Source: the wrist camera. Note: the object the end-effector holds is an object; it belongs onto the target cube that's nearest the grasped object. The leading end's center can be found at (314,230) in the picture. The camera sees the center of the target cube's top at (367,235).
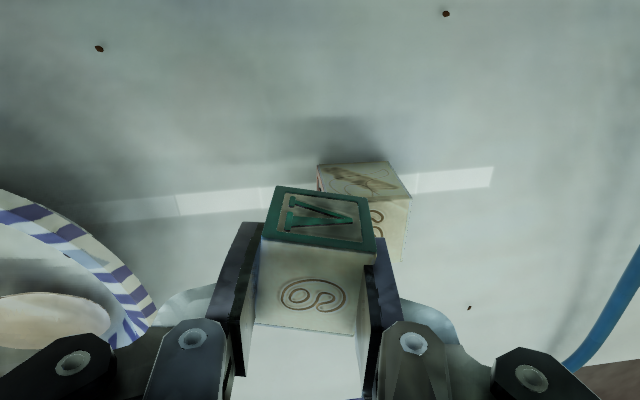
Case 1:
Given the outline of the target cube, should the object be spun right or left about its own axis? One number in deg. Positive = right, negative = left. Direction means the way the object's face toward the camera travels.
-9
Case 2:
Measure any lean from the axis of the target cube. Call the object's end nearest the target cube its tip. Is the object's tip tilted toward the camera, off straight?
No.
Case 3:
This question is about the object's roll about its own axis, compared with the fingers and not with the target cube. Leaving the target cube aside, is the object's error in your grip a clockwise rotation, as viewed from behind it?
Yes
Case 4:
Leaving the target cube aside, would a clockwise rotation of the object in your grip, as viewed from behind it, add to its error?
Yes
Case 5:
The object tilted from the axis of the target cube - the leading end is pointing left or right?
right
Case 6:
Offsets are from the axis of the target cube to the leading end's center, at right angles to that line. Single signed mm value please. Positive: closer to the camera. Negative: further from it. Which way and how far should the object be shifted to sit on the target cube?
-12.4
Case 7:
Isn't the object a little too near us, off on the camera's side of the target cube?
Yes
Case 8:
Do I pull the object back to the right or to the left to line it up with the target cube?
right
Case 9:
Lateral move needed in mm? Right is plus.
17.4 mm
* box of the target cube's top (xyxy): [325, 197, 413, 269]
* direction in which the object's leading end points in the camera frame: [0.03, -0.46, 0.89]
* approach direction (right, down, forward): [-0.12, -0.54, 0.83]
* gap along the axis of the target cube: 4.9 mm
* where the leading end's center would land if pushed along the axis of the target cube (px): (313,222)
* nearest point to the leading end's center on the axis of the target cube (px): (370,243)
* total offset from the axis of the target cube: 21.4 mm
